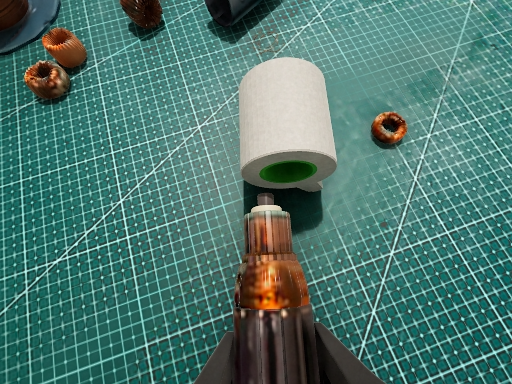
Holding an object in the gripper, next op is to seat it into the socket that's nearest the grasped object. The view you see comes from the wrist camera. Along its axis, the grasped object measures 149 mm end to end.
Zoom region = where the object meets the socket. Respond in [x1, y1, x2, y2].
[170, 100, 430, 360]
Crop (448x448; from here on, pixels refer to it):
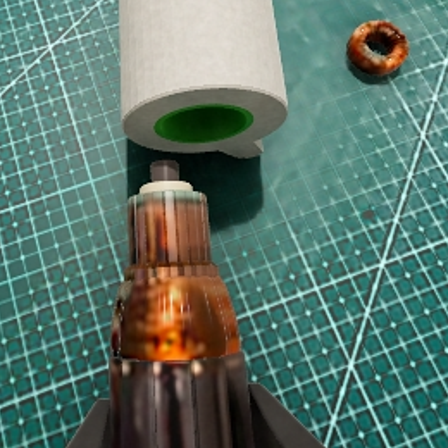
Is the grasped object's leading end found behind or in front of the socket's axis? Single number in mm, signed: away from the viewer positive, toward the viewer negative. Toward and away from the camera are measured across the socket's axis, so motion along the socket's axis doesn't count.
4.9
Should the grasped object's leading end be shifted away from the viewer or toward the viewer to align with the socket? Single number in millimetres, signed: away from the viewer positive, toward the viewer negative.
-4.9
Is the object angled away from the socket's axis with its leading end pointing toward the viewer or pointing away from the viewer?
toward
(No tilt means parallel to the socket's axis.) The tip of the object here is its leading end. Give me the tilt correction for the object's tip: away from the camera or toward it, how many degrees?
Away from the camera, 2°
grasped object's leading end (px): (164, 163)
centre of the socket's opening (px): (203, 125)
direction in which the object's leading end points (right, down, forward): [-0.05, -0.96, 0.29]
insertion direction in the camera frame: [-0.04, -0.95, 0.32]
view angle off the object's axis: 74°
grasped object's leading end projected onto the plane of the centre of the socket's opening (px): (162, 136)
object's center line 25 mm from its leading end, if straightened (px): (169, 266)
